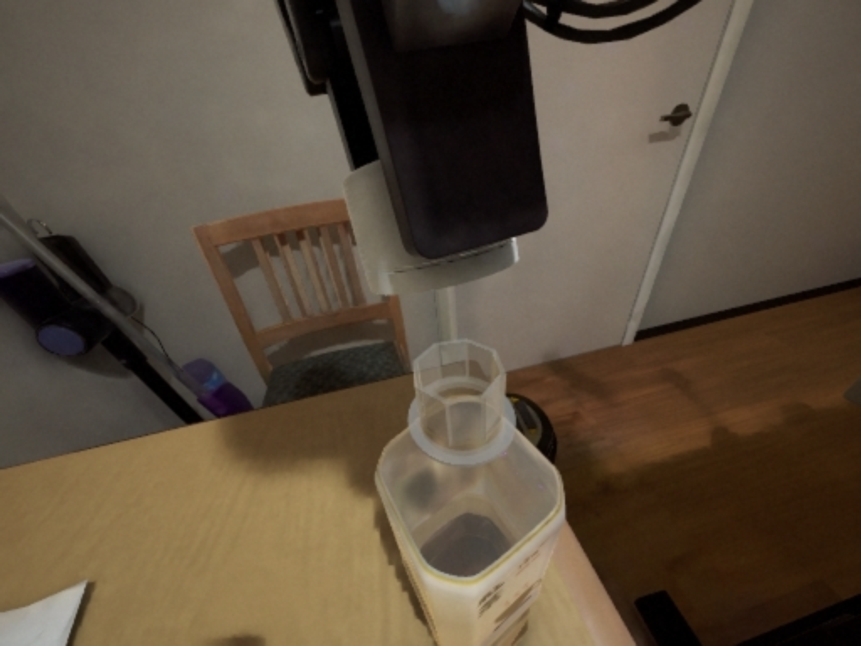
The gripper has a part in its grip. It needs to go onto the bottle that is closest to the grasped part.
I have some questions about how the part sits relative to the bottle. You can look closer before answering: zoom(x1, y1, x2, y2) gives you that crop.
zoom(240, 190, 550, 500)
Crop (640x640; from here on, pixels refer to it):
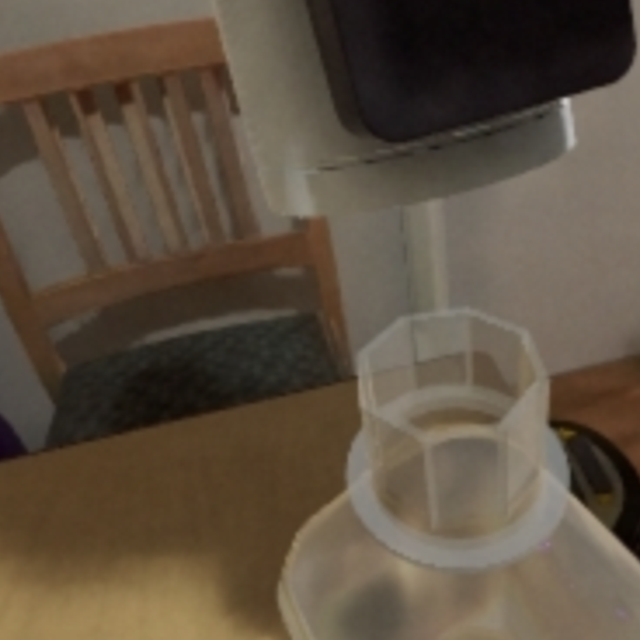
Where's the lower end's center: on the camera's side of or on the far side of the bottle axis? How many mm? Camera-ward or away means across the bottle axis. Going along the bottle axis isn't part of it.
2 mm to the camera's side
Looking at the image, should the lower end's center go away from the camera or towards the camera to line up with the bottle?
Away
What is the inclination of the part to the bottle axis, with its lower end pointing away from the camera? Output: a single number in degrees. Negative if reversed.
-15
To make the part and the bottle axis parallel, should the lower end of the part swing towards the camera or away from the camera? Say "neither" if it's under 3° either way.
Away
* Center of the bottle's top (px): [449, 366]
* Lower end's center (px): [418, 170]
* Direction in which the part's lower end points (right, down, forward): [0.23, 0.92, 0.32]
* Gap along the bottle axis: 29 mm
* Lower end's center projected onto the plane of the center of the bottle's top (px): [435, 379]
